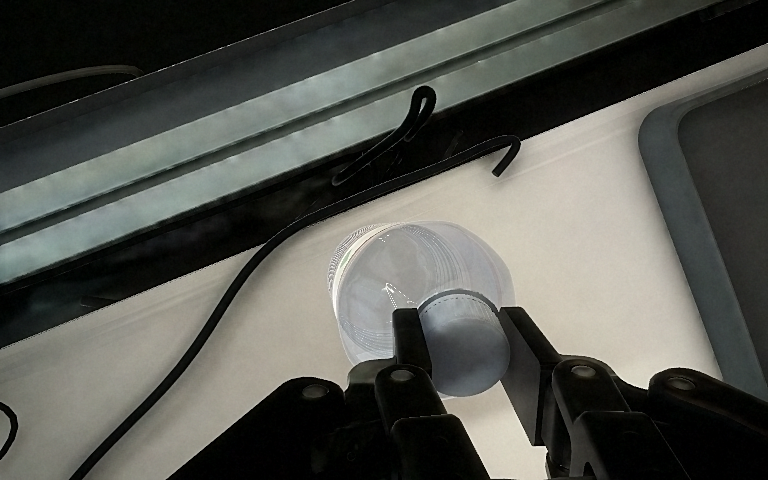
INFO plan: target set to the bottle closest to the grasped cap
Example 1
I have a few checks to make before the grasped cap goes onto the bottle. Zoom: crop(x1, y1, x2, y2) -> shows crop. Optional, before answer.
crop(390, 240, 550, 400)
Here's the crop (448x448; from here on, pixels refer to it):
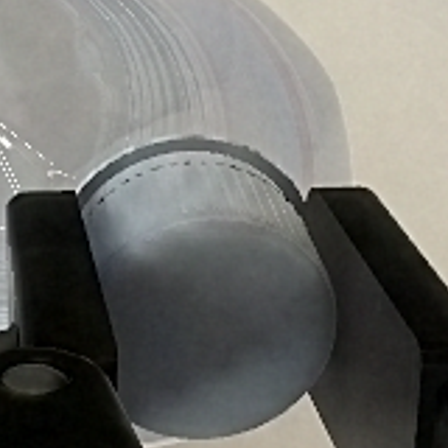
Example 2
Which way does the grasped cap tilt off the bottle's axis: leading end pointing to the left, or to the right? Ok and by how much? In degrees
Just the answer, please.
Right, 4°
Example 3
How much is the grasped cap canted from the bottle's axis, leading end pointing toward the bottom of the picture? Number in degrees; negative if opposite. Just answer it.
-20
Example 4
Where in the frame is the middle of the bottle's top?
[168, 241]
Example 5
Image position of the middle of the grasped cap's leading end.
[181, 249]
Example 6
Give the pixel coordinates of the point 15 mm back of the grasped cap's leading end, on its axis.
[206, 326]
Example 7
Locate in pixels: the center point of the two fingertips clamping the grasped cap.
[184, 273]
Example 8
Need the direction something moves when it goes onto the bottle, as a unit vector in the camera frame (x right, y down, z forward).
[-0.12, -0.02, 0.99]
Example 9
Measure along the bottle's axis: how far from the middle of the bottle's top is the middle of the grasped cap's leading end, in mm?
5.7 mm
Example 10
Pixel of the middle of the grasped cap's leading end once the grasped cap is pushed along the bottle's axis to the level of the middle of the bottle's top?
[168, 240]
